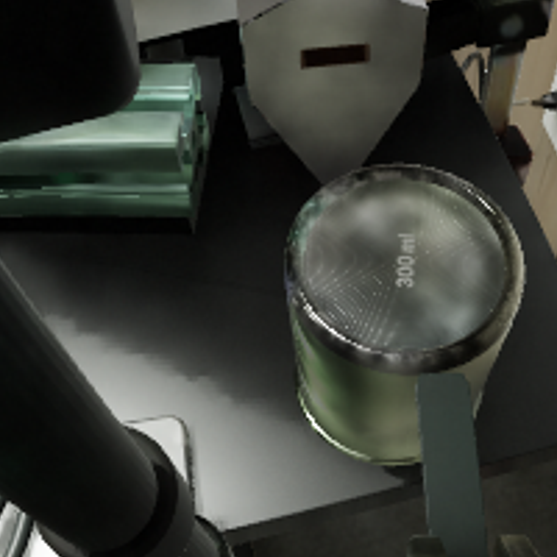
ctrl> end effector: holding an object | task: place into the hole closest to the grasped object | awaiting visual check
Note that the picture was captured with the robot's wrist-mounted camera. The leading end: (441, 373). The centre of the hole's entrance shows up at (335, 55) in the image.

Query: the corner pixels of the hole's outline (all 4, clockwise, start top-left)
(304, 50), (365, 44), (365, 61), (304, 67)
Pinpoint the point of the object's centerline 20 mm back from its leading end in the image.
(449, 457)
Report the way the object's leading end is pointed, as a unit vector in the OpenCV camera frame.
[-0.03, -0.95, 0.31]
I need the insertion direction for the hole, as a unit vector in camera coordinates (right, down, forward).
[-0.11, -0.92, 0.37]
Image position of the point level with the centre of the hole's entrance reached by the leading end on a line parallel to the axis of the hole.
(367, 51)
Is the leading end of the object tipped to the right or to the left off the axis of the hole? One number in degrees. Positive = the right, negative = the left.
5.2
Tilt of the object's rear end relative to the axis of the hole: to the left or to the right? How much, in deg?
5.2° left
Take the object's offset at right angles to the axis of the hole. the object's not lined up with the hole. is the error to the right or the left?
to the right
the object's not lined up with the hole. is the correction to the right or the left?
to the left
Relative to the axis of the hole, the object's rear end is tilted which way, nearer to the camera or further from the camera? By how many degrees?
2.3° further
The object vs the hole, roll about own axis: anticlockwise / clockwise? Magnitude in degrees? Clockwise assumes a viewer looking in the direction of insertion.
2.5° clockwise
